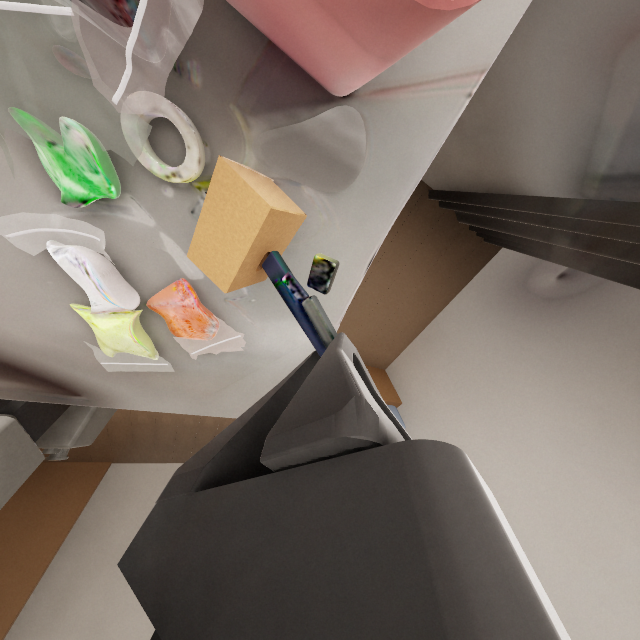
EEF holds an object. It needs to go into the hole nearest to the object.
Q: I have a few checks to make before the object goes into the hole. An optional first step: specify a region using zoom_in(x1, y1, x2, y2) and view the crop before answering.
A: zoom_in(220, 200, 350, 330)
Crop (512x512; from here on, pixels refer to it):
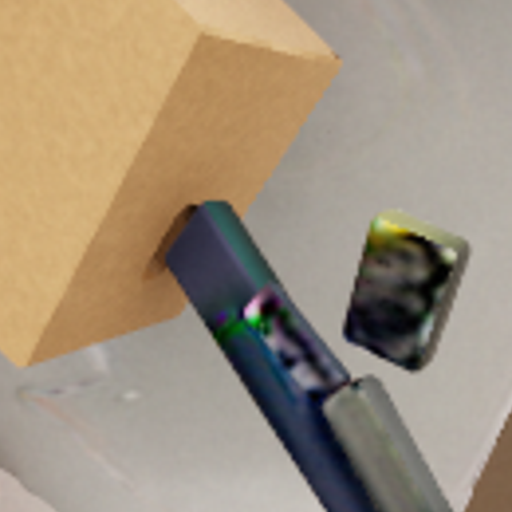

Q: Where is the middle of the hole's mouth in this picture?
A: (172,242)

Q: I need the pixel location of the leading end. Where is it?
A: (192,225)

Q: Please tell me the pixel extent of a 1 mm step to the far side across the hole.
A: 2.6

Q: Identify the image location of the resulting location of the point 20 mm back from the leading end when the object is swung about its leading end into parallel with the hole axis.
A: (288,320)

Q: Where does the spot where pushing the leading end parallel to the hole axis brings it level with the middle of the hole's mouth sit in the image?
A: (180,214)

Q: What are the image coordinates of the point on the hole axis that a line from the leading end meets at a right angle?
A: (183,253)

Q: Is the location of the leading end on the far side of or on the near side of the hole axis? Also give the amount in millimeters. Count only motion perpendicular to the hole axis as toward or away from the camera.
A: near side, 5.1 mm

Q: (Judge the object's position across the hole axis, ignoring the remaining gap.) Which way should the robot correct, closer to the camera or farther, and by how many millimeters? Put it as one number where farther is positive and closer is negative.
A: +5.1 mm

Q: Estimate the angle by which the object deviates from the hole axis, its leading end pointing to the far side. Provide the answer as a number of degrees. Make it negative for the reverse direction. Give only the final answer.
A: 3

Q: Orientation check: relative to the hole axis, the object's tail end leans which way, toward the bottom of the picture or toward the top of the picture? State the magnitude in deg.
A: down, 13°

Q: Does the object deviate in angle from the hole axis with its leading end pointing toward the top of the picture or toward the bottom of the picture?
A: up
